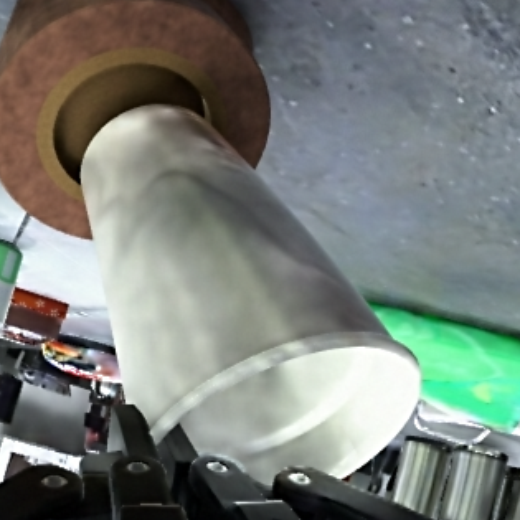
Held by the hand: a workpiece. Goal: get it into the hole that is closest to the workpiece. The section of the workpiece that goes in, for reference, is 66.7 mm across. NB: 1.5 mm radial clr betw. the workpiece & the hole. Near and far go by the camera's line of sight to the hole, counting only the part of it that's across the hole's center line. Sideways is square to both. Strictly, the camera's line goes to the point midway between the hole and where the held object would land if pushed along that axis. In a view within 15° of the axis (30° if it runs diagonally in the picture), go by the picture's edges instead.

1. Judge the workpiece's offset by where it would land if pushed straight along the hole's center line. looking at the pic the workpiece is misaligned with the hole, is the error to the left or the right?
to the right
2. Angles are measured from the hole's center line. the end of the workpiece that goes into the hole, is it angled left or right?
left
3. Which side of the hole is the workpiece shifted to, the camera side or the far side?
The far side, 17 mm.
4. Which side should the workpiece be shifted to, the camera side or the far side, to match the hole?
The camera side, 17 mm.
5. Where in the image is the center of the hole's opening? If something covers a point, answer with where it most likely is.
(133, 135)
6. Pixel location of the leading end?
(151, 167)
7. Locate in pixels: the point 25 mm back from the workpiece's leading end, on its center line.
(168, 197)
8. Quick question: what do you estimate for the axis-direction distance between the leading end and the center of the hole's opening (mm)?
3 mm
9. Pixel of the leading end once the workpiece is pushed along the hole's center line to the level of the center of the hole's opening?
(149, 162)
